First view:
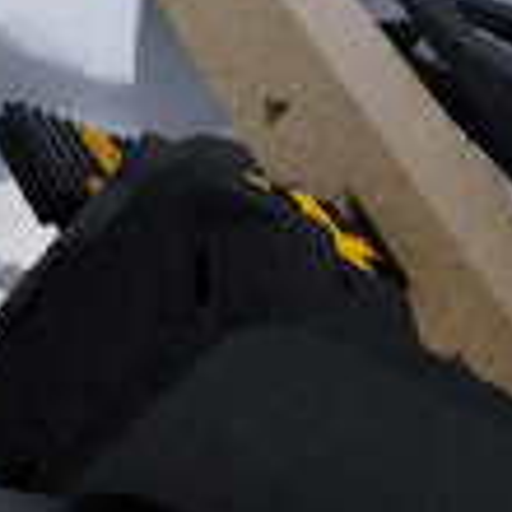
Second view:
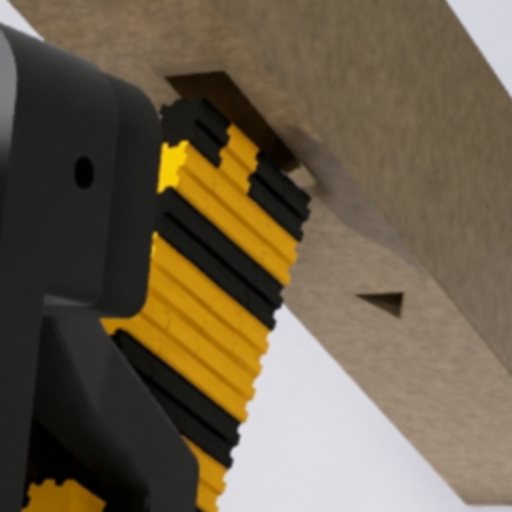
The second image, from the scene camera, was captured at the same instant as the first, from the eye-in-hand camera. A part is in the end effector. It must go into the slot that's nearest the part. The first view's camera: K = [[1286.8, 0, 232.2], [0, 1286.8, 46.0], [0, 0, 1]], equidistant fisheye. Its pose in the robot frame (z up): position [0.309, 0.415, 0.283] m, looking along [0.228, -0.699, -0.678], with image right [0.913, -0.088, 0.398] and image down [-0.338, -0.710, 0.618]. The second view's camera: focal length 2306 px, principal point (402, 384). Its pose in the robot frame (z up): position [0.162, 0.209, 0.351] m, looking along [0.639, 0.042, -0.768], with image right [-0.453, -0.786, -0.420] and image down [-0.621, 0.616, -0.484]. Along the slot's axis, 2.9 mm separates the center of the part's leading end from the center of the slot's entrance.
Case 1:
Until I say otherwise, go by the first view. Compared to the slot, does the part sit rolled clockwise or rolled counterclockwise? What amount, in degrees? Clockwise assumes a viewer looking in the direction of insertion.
Counterclockwise, 6.7 degrees
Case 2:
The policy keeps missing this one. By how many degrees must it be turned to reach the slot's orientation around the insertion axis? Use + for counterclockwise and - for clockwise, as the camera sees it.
-6.7°
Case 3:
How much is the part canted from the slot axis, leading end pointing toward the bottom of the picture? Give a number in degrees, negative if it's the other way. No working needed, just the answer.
2.6
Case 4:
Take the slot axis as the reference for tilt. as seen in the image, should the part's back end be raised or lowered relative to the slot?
it should be lowered.
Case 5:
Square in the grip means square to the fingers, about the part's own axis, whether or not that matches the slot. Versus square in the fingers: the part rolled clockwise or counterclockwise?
Counterclockwise
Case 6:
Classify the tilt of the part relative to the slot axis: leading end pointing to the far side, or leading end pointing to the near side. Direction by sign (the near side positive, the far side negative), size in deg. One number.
-0.8
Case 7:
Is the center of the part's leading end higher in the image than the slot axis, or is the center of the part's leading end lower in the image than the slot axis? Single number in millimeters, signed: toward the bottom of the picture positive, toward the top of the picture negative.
0.7
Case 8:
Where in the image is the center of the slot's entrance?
(366, 252)
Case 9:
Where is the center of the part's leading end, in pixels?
(355, 253)
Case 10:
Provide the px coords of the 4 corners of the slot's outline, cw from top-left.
(350, 190), (412, 283), (382, 316), (322, 222)
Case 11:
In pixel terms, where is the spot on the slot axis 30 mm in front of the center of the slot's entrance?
(253, 228)
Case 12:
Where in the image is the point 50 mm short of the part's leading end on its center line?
(157, 197)
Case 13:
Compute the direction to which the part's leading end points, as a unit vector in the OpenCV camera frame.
[0.70, 0.29, 0.65]
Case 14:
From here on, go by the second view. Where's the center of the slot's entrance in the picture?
(243, 132)
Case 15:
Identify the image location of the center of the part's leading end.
(239, 149)
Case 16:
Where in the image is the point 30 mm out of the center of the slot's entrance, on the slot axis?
(180, 341)
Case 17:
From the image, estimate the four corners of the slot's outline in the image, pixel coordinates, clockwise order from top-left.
(162, 76), (224, 70), (319, 185), (260, 189)
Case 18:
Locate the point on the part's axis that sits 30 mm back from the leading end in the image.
(169, 363)
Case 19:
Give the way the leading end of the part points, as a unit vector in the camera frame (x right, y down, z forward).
[0.25, -0.88, 0.40]
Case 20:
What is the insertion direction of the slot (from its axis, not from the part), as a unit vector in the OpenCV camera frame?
[0.22, -0.87, 0.43]
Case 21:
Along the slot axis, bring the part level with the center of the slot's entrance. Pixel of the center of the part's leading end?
(245, 130)
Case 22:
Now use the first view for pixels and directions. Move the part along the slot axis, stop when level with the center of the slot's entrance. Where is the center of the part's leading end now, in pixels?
(365, 255)
